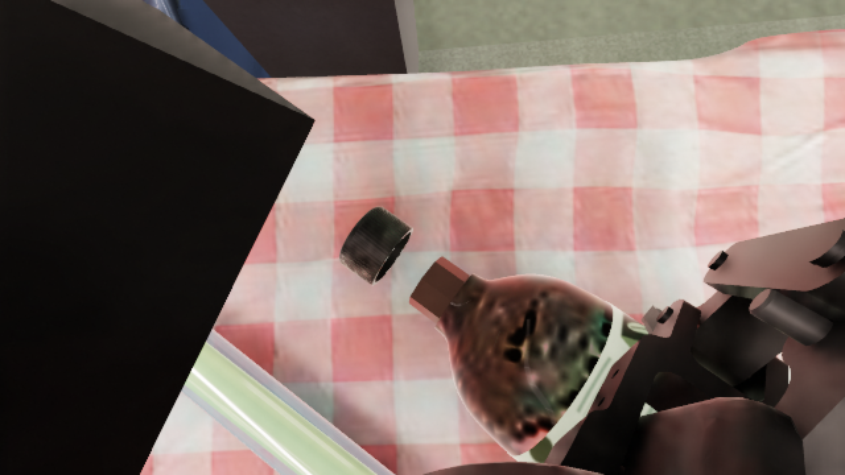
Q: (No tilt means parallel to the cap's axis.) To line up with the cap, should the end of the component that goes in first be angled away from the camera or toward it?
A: toward
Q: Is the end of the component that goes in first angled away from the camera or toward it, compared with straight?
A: away
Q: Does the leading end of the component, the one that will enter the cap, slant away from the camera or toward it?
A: away
